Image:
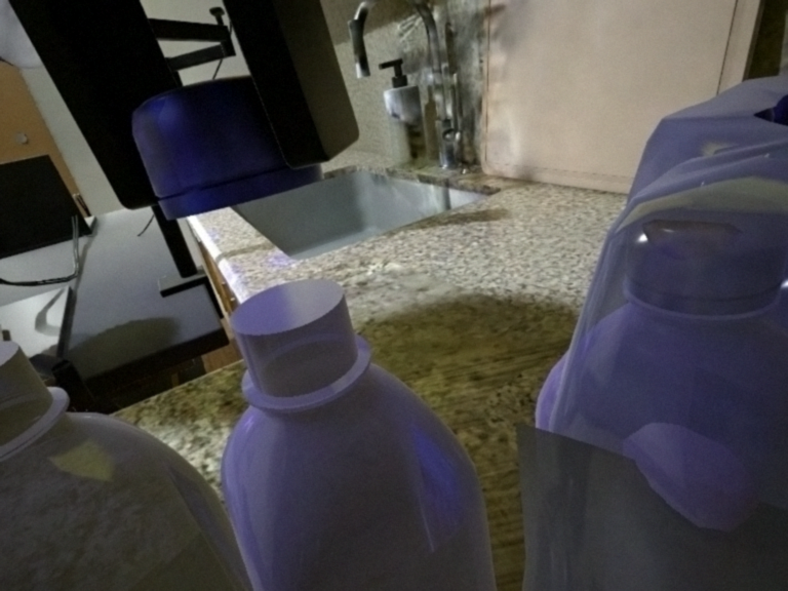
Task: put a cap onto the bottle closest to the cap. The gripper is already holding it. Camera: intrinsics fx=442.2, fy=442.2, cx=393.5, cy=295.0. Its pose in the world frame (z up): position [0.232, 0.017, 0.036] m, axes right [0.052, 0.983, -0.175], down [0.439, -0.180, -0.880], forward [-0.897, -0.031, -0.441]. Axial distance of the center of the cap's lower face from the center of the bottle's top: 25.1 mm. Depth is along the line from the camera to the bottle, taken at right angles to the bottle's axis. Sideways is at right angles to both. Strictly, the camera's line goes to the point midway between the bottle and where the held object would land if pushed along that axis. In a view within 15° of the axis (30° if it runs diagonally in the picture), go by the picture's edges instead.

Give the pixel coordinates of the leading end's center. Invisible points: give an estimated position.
(248, 197)
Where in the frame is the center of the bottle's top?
(286, 303)
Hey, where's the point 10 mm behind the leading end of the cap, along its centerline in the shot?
(230, 145)
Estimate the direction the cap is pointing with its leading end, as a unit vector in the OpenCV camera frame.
[0.23, 0.92, 0.32]
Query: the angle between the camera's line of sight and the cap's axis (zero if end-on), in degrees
88
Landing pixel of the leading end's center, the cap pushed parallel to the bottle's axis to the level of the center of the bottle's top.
(284, 308)
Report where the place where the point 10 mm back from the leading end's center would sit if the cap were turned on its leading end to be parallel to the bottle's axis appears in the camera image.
(231, 145)
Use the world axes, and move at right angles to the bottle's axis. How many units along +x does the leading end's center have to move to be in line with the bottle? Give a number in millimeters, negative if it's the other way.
-2
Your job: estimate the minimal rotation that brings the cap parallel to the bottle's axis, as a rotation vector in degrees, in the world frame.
[-3, 7, 0]
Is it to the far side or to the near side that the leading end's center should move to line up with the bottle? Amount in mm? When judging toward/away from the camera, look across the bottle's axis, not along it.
2 mm to the far side
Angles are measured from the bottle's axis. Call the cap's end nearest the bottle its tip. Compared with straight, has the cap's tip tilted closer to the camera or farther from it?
Closer to the camera.
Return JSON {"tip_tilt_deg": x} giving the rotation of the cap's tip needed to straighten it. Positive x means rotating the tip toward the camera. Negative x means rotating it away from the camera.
{"tip_tilt_deg": -8}
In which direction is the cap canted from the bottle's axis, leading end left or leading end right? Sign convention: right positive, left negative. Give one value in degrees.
1
